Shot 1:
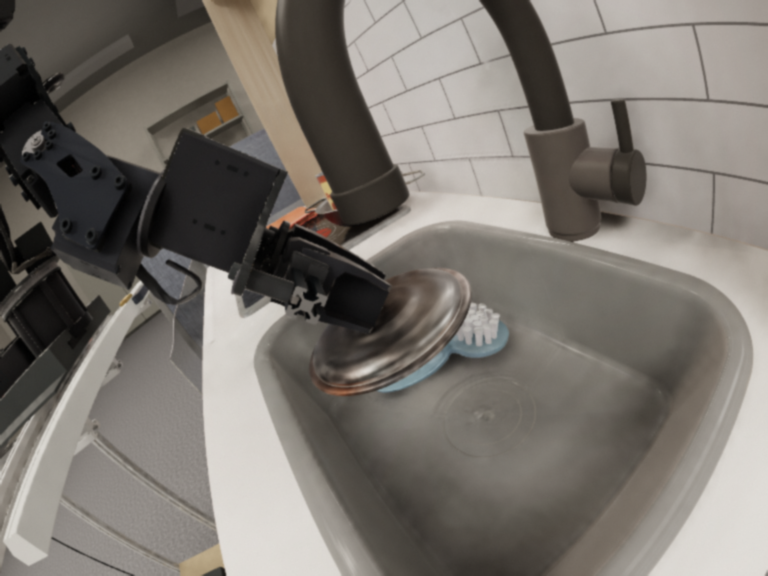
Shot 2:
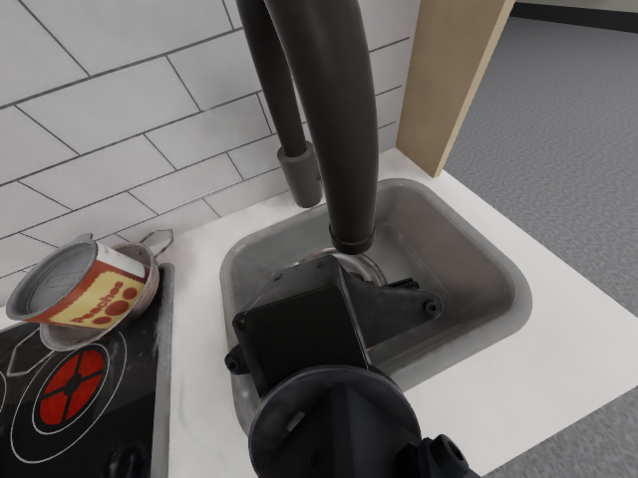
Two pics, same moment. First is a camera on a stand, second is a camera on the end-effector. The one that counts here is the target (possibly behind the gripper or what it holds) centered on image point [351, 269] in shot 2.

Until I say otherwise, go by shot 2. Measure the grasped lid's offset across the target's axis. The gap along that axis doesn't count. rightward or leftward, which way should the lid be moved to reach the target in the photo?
rightward
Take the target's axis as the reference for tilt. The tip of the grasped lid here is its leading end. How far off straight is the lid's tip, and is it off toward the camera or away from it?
5°, away from the camera
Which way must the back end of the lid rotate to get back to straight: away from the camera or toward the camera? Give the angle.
Away from the camera, 5°
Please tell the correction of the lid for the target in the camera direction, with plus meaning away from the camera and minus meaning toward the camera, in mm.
+25 mm
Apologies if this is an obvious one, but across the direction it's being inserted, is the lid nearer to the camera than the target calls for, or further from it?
nearer
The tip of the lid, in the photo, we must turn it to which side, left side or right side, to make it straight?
left
